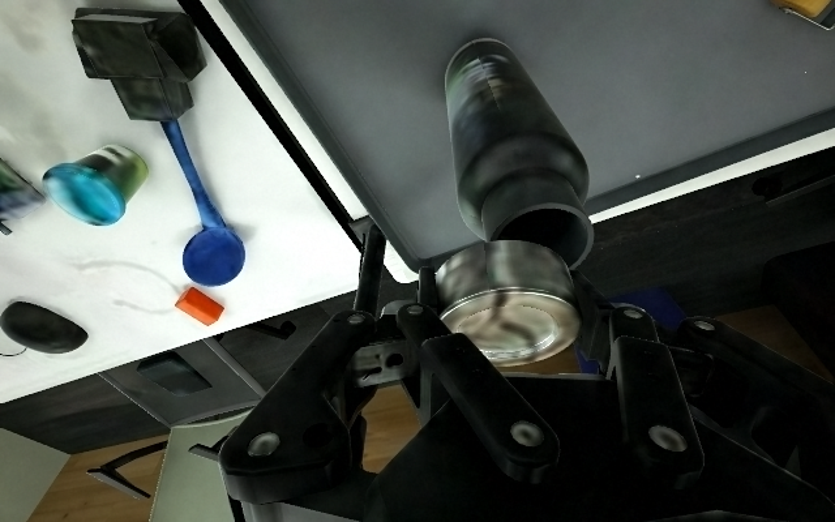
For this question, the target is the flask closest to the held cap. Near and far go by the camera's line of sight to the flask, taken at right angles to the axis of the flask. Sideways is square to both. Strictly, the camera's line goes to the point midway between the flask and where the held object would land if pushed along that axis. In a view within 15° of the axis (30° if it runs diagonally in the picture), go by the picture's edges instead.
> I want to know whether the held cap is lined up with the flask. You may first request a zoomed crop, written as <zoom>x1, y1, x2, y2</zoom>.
<zoom>330, 110, 640, 420</zoom>
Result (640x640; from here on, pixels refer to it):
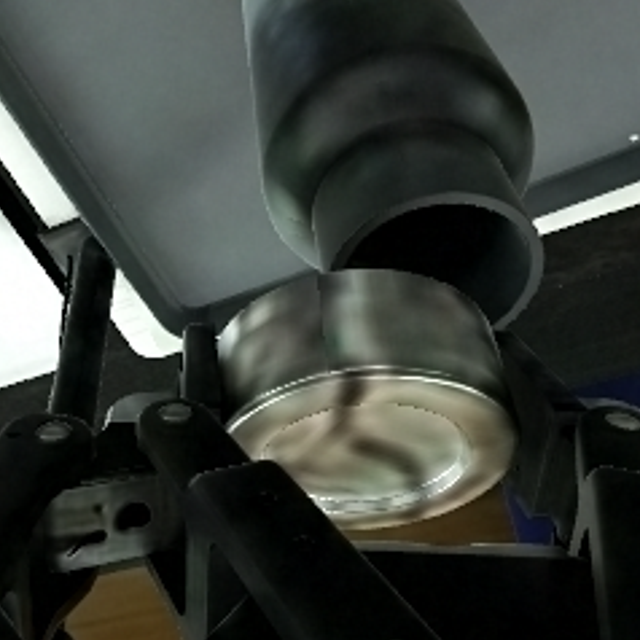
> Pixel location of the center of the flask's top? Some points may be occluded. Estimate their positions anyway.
(433, 282)
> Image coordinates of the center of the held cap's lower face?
(348, 363)
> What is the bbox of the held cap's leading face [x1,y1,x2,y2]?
[212, 266, 492, 437]
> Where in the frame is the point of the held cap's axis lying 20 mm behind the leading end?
(361, 447)
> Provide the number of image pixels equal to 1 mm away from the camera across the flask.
3.3
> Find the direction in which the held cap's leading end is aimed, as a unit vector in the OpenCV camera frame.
[0.03, -0.75, 0.66]
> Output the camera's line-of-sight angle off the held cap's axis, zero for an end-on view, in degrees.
52.7 deg
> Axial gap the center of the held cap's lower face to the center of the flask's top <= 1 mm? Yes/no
no
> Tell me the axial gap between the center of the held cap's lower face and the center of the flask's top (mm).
24 mm
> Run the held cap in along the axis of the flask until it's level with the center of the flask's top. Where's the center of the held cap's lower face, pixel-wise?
(333, 287)
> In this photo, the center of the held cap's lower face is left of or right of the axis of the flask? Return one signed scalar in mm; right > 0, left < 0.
-21
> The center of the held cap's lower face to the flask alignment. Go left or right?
right
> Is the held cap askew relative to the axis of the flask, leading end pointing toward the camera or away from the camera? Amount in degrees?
toward, 6.3 deg
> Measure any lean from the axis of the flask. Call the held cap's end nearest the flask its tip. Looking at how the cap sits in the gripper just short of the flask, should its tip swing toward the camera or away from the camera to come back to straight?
Its tip should swing 6.3° away from the camera.
